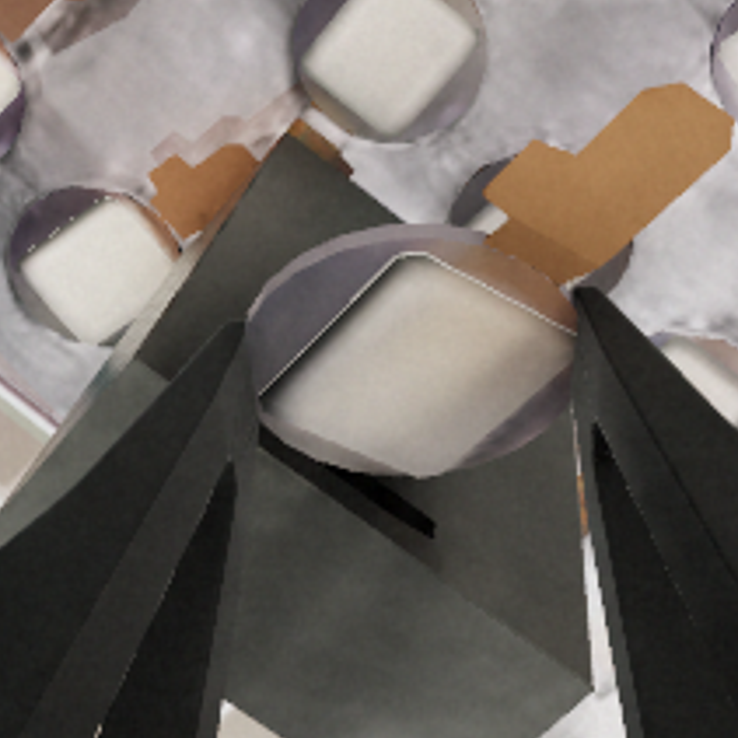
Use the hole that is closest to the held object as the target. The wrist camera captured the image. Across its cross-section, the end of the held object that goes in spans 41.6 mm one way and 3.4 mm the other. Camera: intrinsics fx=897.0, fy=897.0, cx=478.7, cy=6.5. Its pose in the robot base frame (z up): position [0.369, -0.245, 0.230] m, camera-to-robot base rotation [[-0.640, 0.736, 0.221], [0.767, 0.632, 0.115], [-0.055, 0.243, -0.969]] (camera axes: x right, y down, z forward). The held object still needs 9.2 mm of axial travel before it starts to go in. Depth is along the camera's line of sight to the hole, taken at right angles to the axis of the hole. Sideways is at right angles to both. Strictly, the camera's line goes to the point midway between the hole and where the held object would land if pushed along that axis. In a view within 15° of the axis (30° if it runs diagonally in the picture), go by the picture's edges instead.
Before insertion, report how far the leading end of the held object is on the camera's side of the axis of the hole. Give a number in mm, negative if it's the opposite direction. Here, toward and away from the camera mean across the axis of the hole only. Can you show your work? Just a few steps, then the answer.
Leading end at x=322, y=453, hole at x=321, y=451
Gap along the axis ≈ 9.2 mm
Pushed straight in, it lands at x=280, y=497
Its miss has a component of 61.0 px closer to the camera
Scale that way ≈ 5.19 px/mm
Offset = 61.0 / 5.19 = 11.8 mm
Final answer: 11.8

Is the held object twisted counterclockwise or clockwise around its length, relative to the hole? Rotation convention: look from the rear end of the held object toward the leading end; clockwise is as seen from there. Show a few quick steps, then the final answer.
Across its leading end, its midline runs from x=272, y=434 to x=370, y=471
Matched to the hole, that would run from x=276, y=421 to x=367, y=484
So it's rolled about 14° counterclockwise
Final answer: counterclockwise

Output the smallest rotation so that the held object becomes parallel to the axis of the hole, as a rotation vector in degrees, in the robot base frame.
[0, -9, -2]

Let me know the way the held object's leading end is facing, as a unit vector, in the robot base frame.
[0.99, 0.03, -0.16]

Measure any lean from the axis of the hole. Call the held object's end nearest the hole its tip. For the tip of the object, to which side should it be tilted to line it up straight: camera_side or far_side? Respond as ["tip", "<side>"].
["tip", "camera_side"]

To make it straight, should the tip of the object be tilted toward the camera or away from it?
The tip should be tilted 10° toward the camera.

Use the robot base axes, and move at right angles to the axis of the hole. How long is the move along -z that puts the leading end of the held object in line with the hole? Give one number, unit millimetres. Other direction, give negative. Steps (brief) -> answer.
Move right ≈ -0.3 mm, along [0.00, 0.94, 0.33]
Move farther from the camera ≈ 11.8 mm, along [0.00, 0.33, -0.94]
z: -0.3 × 0.33 + 11.8 × -0.94 = -11.2 mm
Final answer: 11.2

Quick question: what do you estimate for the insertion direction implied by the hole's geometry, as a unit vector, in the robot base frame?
[1.00, 0.00, 0.00]
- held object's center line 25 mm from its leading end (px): x=434, y=344
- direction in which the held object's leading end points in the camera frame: [-0.60, 0.71, 0.38]
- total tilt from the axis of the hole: 10 deg
